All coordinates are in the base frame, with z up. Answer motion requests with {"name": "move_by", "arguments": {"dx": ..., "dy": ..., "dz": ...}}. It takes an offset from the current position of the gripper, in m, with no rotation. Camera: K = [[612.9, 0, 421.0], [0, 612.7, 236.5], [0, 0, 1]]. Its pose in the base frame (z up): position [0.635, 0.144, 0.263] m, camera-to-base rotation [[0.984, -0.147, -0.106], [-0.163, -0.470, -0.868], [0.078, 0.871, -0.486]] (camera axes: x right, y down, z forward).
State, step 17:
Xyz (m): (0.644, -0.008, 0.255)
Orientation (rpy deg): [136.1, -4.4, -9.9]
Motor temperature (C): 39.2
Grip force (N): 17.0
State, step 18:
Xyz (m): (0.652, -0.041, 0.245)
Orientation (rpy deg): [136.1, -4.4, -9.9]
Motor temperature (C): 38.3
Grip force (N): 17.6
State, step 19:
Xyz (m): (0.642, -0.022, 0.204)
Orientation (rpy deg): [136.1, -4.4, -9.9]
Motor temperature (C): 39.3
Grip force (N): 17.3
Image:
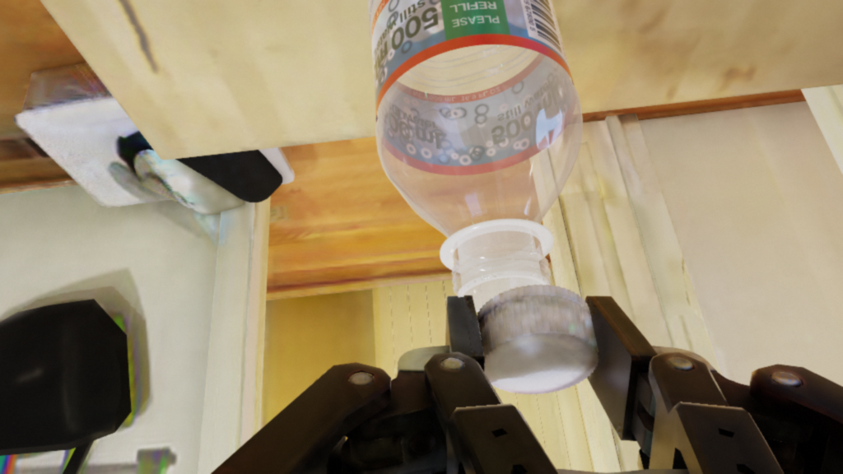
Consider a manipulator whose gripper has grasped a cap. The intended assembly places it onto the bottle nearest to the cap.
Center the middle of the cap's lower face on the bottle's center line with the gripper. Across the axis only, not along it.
{"name": "move_by", "arguments": {"dx": -0.006, "dy": 0.002, "dz": 0.000}}
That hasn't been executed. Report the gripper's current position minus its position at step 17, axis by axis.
(-0.002, -0.014, -0.051)
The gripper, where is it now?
(0.642, -0.022, 0.204)
